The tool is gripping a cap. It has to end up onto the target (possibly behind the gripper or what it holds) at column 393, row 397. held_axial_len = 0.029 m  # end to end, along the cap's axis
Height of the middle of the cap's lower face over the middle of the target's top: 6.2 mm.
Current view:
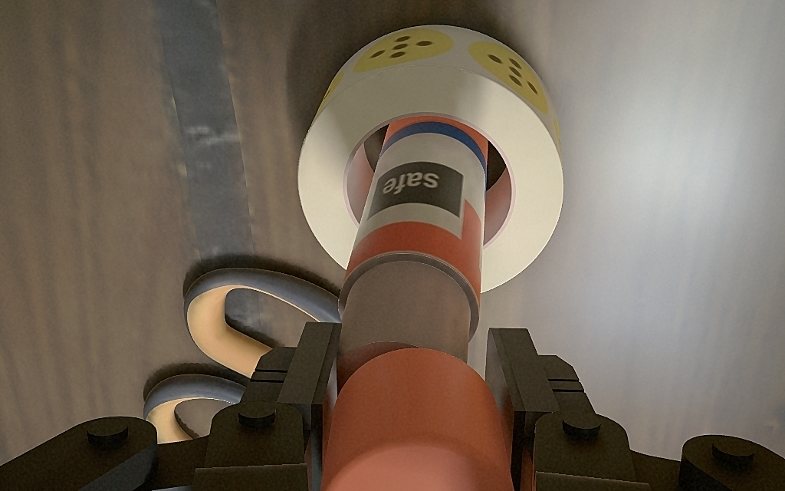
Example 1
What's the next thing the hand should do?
Swing the cap's rear end 4° to the left and 17° away from the viewer, pivoting on its leading end. Move the cap 4 mm to the left and 1 mm away from the viewer. Then guide it straight on.
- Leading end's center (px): (415, 425)
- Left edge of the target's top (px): (323, 386)
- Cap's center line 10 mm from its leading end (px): (416, 456)
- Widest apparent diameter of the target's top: 142 px
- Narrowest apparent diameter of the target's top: 105 px
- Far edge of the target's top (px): (386, 447)
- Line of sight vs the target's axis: 43°
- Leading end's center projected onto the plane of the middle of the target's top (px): (419, 399)
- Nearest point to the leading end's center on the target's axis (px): (389, 423)
